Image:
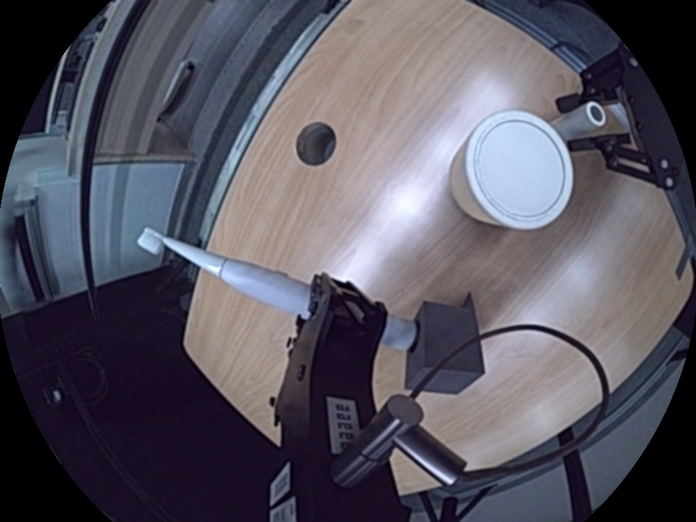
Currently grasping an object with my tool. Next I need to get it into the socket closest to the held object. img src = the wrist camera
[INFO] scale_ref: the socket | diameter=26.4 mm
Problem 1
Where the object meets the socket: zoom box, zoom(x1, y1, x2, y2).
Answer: zoom(340, 280, 440, 380)
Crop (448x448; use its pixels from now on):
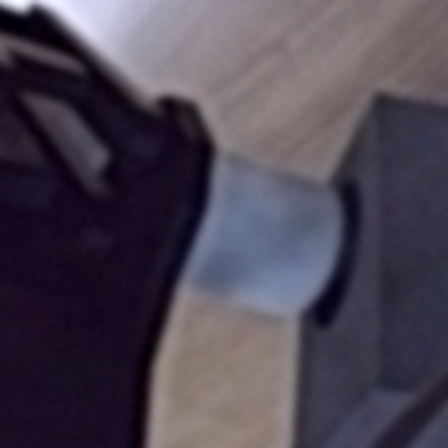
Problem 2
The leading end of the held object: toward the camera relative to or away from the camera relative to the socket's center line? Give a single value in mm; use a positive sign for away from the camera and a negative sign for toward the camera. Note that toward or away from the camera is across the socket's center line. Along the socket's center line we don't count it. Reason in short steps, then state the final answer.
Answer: Leading end at (306, 249), socket at (335, 253)
Gap along the axis ≈ 4.2 mm
Pushed straight in, it lands at (329, 253)
Its miss has a component of 5.8 px away from the camera
Scale that way ≈ 1.5 px/mm
Offset = 5.8 / 1.5 = 3.9 mm
So: 3.9
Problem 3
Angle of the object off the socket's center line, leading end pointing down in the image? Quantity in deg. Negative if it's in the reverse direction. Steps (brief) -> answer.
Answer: Leading end at (306, 249)
10 mm back along its center line: (257, 234)
If it were straight, that would be at (251, 239)
The difference has a component of 6.1 px up in the image
At about 5.85 px/mm, that's 6.1 / 5.85 = 1.0 mm
Its tail end leans asin(1.0 / 10) = 6° that way, so its leading end points down in the image
So: 6
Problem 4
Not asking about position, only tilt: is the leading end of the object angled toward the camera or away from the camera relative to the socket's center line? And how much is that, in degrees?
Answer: away, 15°
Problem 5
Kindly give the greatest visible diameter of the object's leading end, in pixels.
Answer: 139 px
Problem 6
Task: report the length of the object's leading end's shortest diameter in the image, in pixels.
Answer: 65 px
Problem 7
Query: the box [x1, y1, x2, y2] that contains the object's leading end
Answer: [270, 183, 346, 316]
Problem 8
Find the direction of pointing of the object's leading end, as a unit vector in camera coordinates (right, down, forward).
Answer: [0.92, 0.36, 0.15]
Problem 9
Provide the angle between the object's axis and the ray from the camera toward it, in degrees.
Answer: 62°
